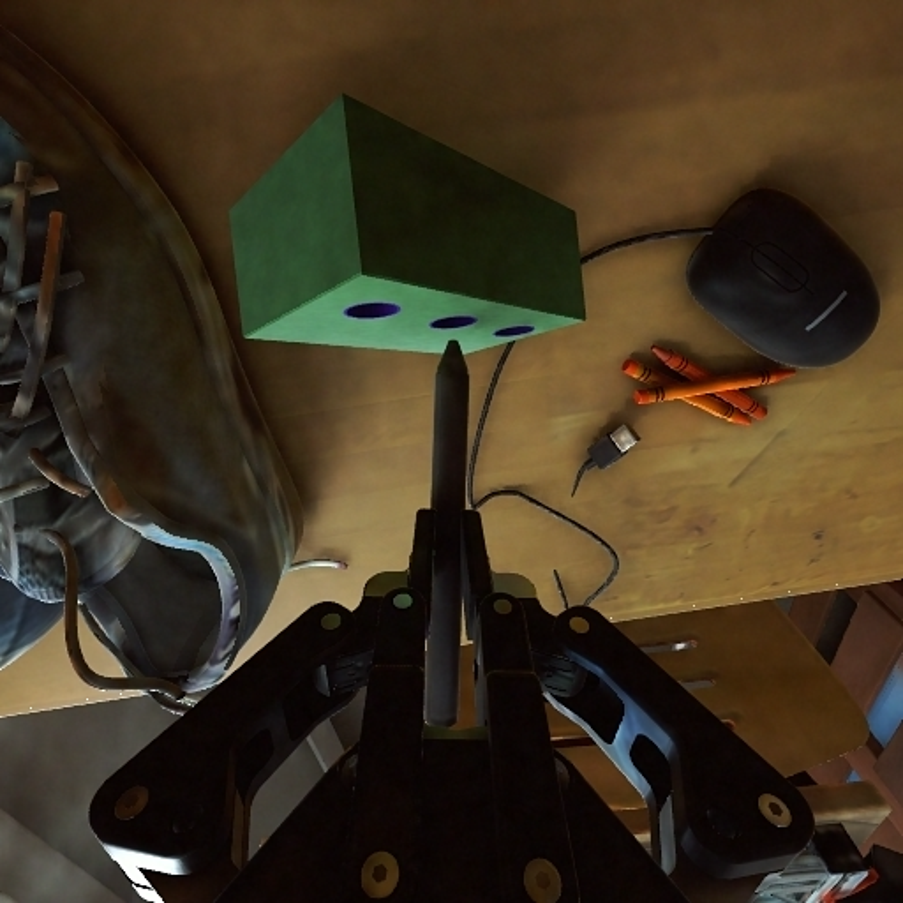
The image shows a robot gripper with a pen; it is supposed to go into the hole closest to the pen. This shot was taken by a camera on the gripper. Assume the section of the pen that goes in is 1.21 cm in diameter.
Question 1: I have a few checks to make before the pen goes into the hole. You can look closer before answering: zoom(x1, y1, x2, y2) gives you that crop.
zoom(350, 250, 560, 460)
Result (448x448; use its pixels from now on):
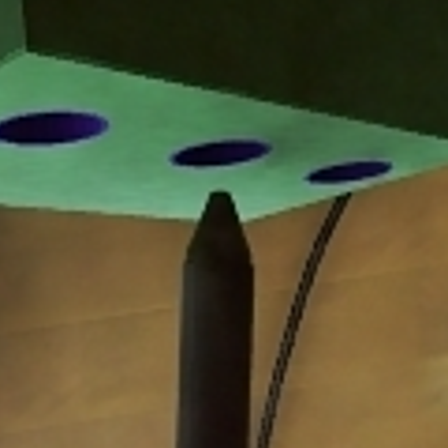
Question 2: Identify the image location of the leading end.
(220, 189)
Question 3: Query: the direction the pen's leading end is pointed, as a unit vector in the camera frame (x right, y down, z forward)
[0.03, -1.00, -0.01]
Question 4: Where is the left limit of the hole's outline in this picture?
(174, 159)
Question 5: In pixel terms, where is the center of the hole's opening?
(220, 154)
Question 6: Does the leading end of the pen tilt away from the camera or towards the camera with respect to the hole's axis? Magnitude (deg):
Away, 1 deg
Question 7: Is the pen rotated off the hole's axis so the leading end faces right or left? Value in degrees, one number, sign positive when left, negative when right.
-8
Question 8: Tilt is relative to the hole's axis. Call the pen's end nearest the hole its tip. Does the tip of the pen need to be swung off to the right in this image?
No.
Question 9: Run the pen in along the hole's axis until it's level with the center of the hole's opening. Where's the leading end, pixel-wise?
(217, 155)
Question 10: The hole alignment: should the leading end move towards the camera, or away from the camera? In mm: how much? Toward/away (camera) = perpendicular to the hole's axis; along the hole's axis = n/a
Hard to tell from this view: somewhere between 9 mm towards and 2 mm away. I'd look again from closer, or from another side.
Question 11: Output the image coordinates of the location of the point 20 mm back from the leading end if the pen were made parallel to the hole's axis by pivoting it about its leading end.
(233, 312)
